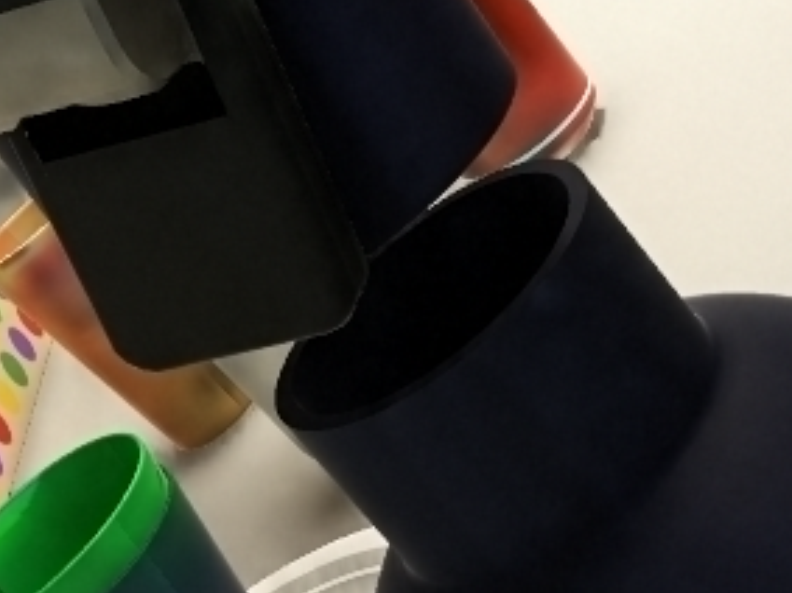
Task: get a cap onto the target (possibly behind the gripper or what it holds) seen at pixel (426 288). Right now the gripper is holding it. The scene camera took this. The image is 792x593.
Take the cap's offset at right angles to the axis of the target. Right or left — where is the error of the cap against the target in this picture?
Left
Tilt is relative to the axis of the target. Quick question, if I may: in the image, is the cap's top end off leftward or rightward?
It is off 4° rightward.
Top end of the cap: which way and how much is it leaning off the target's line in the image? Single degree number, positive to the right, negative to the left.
4°
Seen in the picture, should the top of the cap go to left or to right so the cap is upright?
left
